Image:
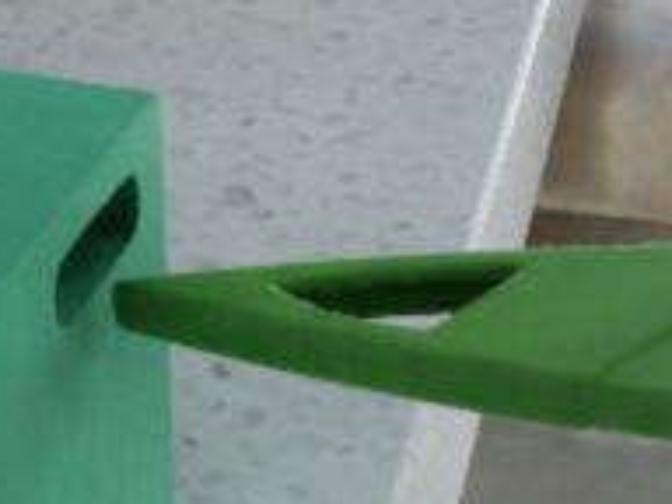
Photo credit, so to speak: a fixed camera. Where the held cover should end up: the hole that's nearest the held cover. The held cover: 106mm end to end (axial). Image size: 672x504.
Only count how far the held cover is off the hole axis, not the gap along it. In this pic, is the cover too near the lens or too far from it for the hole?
Too far
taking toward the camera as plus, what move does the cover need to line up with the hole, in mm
+3.1 mm
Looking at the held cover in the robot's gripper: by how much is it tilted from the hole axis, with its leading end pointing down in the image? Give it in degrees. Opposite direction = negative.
5
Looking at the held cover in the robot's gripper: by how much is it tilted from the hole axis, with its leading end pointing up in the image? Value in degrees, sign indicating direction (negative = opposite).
-5
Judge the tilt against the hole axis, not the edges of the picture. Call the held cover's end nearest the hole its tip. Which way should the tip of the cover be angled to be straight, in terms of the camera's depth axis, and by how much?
Toward the camera, 4°
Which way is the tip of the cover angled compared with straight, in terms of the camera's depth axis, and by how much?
Away from the camera, 4°
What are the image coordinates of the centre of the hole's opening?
(98, 248)
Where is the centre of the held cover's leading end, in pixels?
(118, 304)
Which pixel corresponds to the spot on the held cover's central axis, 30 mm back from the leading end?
(504, 330)
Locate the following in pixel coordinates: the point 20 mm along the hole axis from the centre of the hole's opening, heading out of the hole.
(361, 289)
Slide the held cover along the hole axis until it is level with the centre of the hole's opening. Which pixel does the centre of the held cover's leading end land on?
(102, 301)
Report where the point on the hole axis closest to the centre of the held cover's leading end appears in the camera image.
(115, 251)
